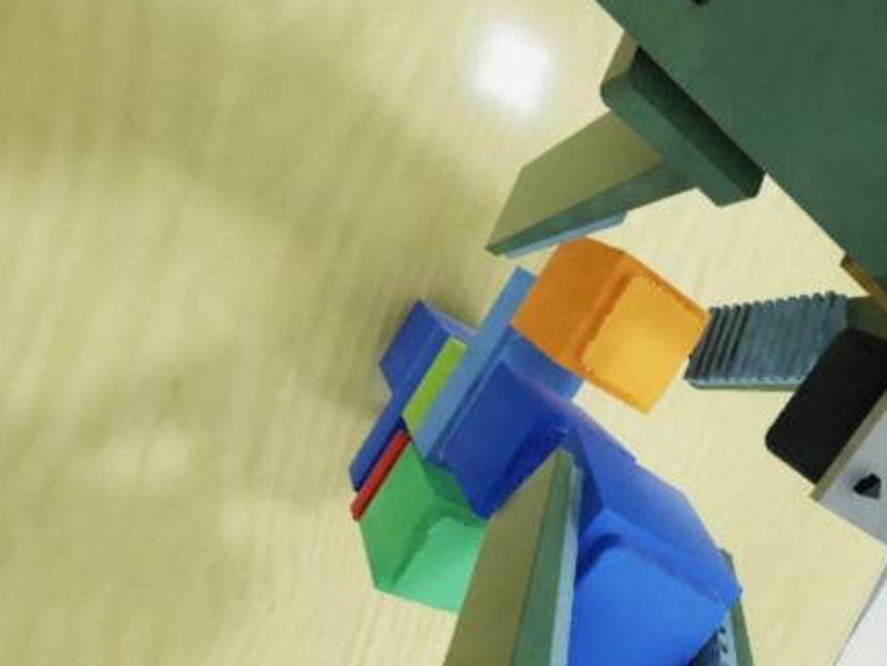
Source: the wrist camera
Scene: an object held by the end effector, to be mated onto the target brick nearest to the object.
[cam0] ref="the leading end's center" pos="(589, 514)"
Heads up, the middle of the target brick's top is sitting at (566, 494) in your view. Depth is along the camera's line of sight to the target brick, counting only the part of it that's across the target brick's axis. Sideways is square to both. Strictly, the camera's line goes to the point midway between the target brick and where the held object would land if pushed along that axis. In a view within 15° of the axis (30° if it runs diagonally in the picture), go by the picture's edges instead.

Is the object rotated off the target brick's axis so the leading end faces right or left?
right
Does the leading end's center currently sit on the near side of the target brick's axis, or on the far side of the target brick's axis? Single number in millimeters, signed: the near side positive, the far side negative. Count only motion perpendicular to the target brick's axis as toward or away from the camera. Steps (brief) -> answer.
Leading end at (589, 514), target brick at (566, 494)
Gap along the axis ≈ 17.4 mm
Pushed straight on, it lands at (562, 480)
Its miss has a component of 13.0 px to the near side
Scale that way ≈ 3.28 px/mm
Offset = 13.0 / 3.28 = 4.0 mm
Final answer: 4.0
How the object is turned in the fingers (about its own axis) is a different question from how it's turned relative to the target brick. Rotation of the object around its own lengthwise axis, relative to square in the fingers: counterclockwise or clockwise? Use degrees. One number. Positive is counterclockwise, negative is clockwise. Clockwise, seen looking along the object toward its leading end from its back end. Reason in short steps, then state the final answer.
Across its leading end, its midline runs from (548, 566) to (632, 459)
Square in the fingers, that would run from (548, 566) to (632, 460)
So it's rolled about 0°
Final answer: 0
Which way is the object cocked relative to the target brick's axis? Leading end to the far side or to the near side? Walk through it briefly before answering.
Leading end at (589, 514)
30 mm back along its center line: (613, 590)
If it were straight, that would be at (651, 589)
The difference has a component of 20.3 px to the near side
At about 3.83 px/mm, that's 20.3 / 3.83 = 5.3 mm
Its back end leans asin(5.3 / 30) = 10° that way, so its leading end points to the far side
Final answer: far side
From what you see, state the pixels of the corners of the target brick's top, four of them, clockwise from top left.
(554, 426), (634, 470), (576, 555), (492, 519)
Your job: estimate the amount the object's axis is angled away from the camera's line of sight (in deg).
30°
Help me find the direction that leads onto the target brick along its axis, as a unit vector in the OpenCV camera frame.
[-0.42, -0.35, 0.83]
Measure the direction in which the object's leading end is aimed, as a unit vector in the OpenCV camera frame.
[-0.18, -0.34, 0.92]
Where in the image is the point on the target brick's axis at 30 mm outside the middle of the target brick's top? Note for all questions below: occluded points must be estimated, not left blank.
(617, 557)
